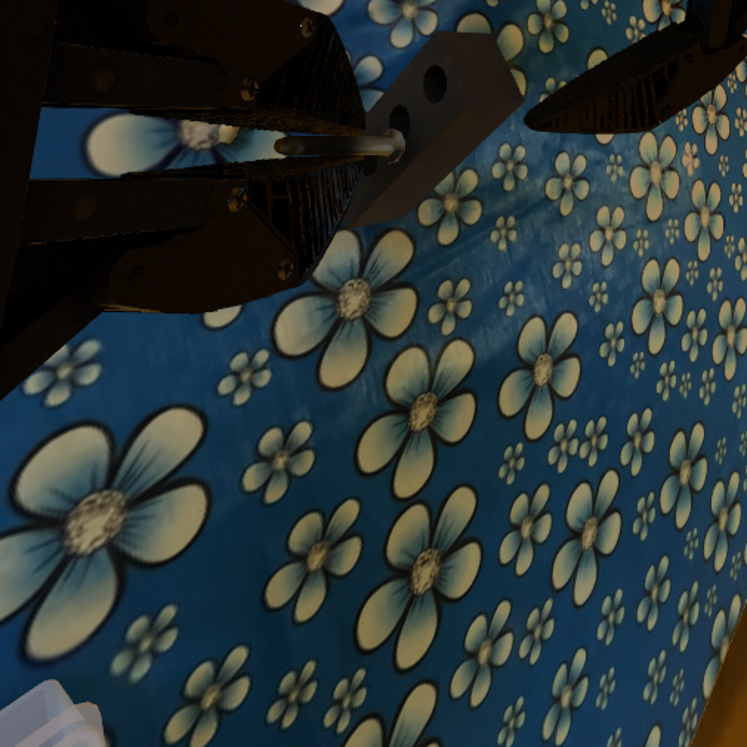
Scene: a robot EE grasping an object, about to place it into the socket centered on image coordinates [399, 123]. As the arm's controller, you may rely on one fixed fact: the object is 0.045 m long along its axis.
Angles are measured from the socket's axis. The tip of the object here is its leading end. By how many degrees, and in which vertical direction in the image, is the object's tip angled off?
4.8° down

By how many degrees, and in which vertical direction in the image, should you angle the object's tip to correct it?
4.8° up

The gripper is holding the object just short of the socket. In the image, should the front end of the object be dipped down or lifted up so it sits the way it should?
up

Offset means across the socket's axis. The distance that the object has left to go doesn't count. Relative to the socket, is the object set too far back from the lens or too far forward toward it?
Too far forward toward the lens, 7.3 mm.

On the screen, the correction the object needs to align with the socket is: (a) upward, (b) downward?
(a) upward

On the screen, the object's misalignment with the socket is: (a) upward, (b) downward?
(b) downward

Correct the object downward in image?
No

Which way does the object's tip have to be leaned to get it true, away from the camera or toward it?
Toward

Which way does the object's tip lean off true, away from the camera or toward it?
Away

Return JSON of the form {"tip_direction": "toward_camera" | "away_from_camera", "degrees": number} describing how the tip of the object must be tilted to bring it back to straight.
{"tip_direction": "toward_camera", "degrees": 13.8}
